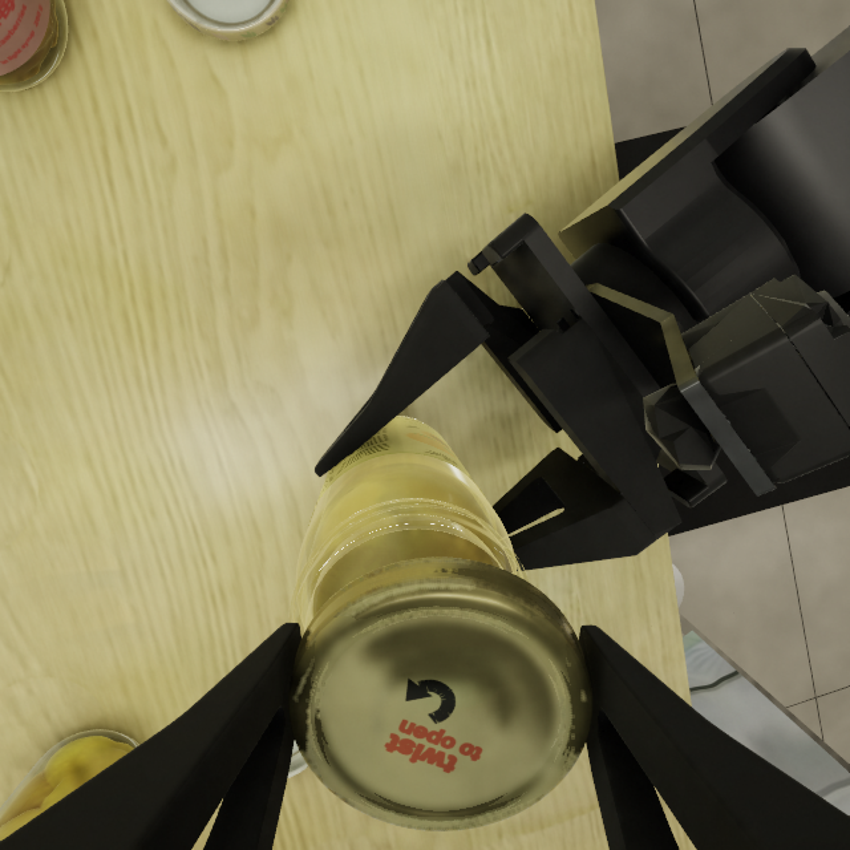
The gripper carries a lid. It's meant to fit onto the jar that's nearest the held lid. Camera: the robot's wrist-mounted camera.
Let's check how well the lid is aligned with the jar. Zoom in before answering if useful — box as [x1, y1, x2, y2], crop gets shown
[220, 350, 680, 810]
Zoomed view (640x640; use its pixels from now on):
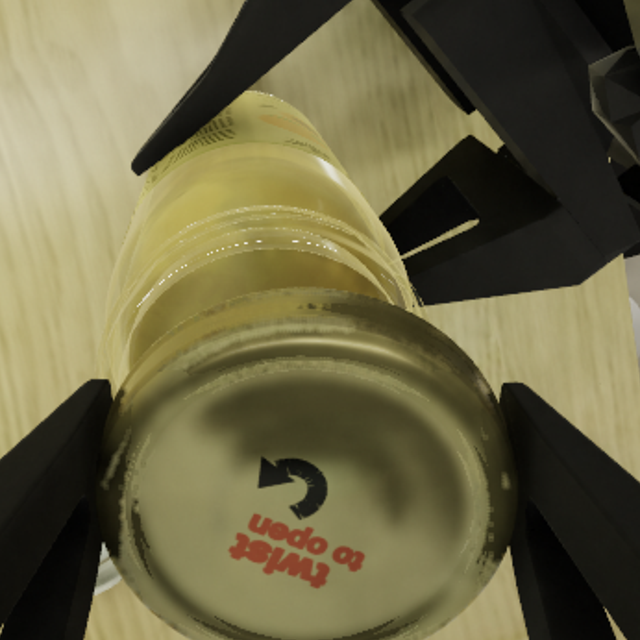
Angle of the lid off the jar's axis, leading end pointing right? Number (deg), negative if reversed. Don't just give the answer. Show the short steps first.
Leading end at (304, 466)
10 mm back along its center line: (306, 524)
If it were straight, that would be at (314, 516)
The difference has a component of 9.4 px left
At about 7.96 px/mm, that's 9.4 / 7.96 = 1.2 mm
Its rear end leans asin(1.2 / 10) = 7° that way, so its leading end points right
Answer: 7
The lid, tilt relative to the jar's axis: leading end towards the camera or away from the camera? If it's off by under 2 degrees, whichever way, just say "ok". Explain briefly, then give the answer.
If it were straight, the lid would be seen about 36° from end-on
It's seen about 42° from end-on
Its rear end leans 42 - 36 = 6° away from the camera, so its leading end points towards the camera
Answer: Towards
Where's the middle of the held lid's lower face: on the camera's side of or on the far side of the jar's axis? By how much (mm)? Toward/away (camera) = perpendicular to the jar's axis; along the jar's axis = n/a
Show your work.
Leading end at (304, 466), jar at (271, 398)
Gap along the axis ≈ 7.0 mm
Pushed straight on, it lands at (299, 436)
Its miss has a component of 42.1 px away from the camera
Scale that way ≈ 6.22 px/mm
Offset = 42.1 / 6.22 = 6.8 mm
Answer: Far side, 6.8 mm
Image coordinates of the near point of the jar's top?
(244, 234)
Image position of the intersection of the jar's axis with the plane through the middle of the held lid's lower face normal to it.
(275, 426)
